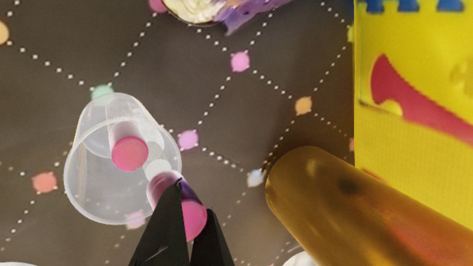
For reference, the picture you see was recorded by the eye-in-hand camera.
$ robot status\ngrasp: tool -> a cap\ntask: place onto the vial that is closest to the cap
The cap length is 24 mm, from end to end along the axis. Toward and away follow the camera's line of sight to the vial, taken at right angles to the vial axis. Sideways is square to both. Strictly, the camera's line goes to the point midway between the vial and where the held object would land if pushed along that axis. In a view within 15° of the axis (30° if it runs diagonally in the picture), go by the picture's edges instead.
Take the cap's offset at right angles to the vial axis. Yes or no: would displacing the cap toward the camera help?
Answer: No
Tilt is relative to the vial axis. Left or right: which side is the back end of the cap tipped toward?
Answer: Right
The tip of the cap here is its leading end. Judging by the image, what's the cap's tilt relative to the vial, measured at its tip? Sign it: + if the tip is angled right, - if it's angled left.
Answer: -4°
